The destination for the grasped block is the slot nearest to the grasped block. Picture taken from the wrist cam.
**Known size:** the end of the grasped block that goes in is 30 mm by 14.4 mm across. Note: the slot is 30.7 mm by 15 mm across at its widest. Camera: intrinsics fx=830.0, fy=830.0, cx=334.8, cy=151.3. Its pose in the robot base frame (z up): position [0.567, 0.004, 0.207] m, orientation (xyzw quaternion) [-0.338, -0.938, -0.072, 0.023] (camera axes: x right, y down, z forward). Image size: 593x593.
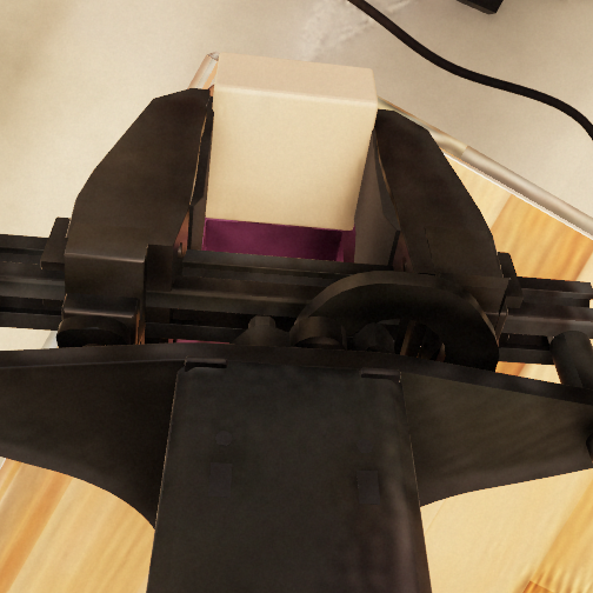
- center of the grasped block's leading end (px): [279, 204]
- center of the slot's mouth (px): [273, 250]
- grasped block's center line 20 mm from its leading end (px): [290, 123]
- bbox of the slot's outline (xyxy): [199, 219, 344, 283]
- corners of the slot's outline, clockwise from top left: [206, 219], [342, 231], [344, 283], [199, 271]
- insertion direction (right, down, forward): [-0.14, 0.74, 0.65]
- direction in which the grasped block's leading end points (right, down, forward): [-0.15, 0.82, 0.55]
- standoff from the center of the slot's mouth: 14 mm
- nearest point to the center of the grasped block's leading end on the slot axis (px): [280, 206]
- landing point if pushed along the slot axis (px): [273, 249]

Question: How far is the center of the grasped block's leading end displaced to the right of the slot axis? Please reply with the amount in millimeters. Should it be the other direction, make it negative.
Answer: 0

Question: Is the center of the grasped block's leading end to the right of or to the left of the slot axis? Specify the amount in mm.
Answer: 0 mm

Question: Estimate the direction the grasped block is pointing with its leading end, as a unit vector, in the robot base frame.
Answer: [0.64, 0.62, -0.46]

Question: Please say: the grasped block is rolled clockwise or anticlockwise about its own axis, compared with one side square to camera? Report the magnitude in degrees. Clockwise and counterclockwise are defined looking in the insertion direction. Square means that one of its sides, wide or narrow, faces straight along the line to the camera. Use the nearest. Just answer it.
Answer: 4.0° anticlockwise

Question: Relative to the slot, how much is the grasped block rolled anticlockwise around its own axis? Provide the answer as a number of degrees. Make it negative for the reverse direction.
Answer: 0.1

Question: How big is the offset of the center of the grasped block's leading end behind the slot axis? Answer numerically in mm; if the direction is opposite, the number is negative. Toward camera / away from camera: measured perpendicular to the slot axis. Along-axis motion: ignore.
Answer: 0

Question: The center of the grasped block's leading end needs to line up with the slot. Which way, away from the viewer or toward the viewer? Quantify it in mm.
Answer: 0 mm

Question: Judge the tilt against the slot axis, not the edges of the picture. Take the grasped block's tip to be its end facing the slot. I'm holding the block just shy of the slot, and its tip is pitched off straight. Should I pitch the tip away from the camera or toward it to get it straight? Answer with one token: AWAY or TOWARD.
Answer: AWAY

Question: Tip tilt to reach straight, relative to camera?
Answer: 7.3° away from the camera.

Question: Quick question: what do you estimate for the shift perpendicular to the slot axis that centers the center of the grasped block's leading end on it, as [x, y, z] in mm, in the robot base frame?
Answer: [0.1, 0.2, 0.3]
